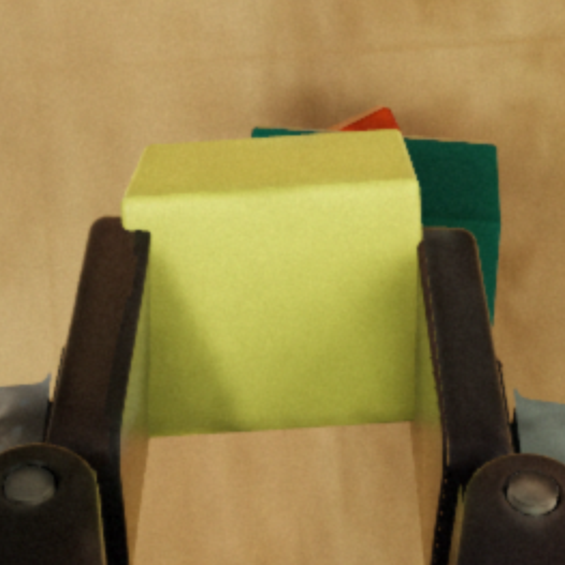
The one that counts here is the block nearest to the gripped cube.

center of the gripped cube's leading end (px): (279, 248)
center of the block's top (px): (369, 267)
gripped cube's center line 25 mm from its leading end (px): (276, 278)
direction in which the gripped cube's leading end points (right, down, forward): [0.01, -0.08, 1.00]

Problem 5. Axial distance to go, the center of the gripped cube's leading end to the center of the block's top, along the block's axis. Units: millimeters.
Hard to tell from nearly end-on: about 16 to 39 mm. A side view would help.
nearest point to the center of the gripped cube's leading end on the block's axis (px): (376, 286)
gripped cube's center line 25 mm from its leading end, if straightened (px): (275, 272)
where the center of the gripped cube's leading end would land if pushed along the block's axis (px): (282, 233)

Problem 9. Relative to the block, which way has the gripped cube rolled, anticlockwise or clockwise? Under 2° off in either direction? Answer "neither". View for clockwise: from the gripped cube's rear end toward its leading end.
anticlockwise

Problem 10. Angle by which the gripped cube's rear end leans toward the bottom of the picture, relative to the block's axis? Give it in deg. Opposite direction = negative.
+2

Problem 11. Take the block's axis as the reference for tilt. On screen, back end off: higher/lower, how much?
Lower, 2°

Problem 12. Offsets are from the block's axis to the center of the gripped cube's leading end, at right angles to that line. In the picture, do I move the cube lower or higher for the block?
Move it lower in the picture.

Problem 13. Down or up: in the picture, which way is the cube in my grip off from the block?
up

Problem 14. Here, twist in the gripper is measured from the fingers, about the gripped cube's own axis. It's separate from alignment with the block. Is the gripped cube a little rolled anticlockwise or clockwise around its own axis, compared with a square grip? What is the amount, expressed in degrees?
anticlockwise, 5°
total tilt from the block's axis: 2°
